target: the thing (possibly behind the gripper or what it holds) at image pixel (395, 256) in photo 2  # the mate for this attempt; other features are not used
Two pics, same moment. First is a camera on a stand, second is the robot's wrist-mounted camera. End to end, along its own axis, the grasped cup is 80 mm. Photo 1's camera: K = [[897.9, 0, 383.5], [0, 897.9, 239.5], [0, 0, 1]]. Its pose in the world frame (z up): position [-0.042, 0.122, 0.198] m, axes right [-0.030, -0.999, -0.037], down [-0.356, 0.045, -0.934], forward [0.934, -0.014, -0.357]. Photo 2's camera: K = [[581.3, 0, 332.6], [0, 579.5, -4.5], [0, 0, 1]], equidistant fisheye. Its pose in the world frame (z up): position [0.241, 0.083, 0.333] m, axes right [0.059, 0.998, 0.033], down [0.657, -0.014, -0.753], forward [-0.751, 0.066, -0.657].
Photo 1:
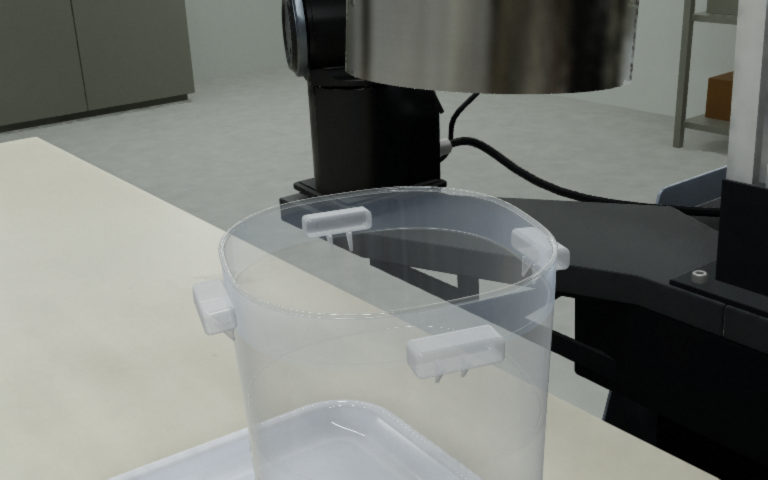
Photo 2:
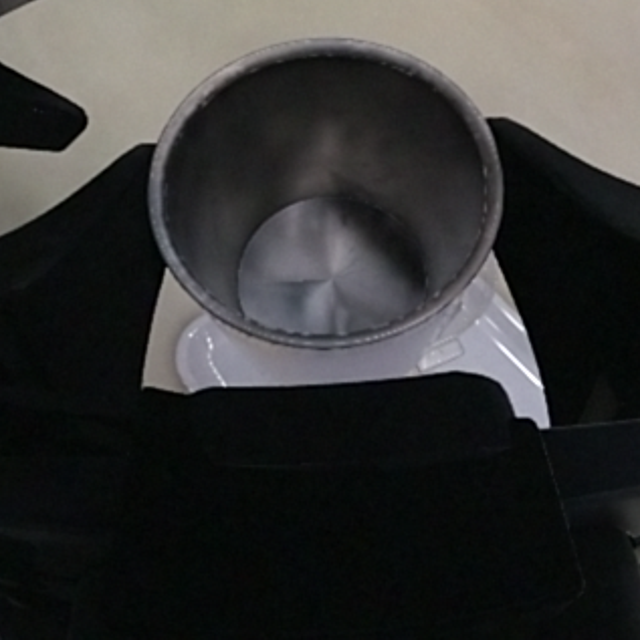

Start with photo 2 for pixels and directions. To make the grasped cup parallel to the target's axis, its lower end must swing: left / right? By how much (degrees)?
2 degrees left
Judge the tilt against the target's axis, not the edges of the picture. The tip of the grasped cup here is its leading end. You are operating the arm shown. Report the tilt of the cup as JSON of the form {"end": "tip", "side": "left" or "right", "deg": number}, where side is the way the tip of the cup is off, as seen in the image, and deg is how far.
{"end": "tip", "side": "right", "deg": 2}
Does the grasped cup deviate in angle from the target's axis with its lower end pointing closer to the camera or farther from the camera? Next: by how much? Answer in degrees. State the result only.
3 degrees farther
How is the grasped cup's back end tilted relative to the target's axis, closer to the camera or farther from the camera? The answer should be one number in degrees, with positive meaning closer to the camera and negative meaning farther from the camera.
3
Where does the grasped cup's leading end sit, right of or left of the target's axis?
Left
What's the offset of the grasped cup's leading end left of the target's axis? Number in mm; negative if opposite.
17.9
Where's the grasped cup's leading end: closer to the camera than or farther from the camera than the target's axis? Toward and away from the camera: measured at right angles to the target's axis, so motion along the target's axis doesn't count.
Closer
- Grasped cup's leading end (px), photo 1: (486, 71)
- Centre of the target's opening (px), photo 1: (387, 240)
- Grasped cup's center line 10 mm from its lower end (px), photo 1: (488, 29)
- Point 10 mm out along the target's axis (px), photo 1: (386, 199)
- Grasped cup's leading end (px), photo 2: (333, 291)
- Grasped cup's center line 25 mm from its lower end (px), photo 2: (331, 265)
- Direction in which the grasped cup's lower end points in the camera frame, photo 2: [0.02, 0.72, 0.69]
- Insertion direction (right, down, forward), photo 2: [-0.03, 0.75, 0.66]
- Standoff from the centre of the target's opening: 33.7 mm
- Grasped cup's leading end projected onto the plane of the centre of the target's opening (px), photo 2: (330, 321)
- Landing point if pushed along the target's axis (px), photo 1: (485, 201)
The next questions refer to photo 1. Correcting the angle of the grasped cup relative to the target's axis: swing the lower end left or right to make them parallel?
Right
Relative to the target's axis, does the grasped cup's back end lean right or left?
Right
